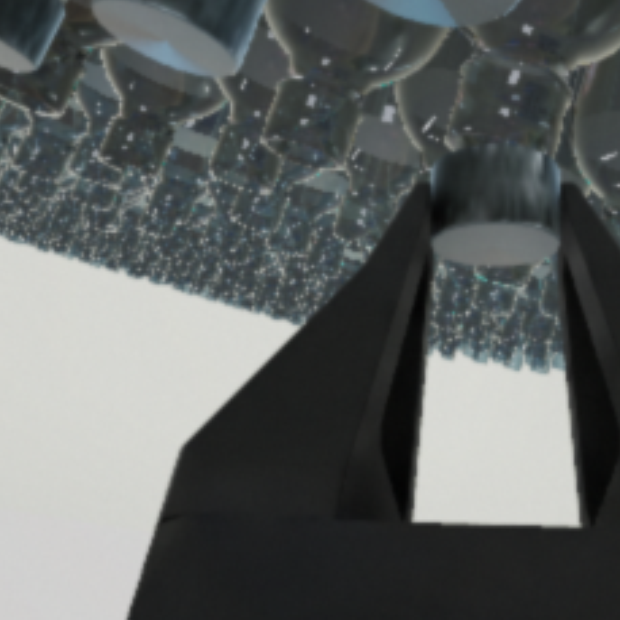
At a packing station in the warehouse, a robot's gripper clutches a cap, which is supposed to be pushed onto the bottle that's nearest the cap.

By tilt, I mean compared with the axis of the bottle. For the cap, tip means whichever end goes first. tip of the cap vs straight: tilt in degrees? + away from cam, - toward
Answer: +8°
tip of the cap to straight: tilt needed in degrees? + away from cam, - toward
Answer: -8°
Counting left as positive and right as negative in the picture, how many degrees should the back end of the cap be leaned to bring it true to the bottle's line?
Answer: 14°
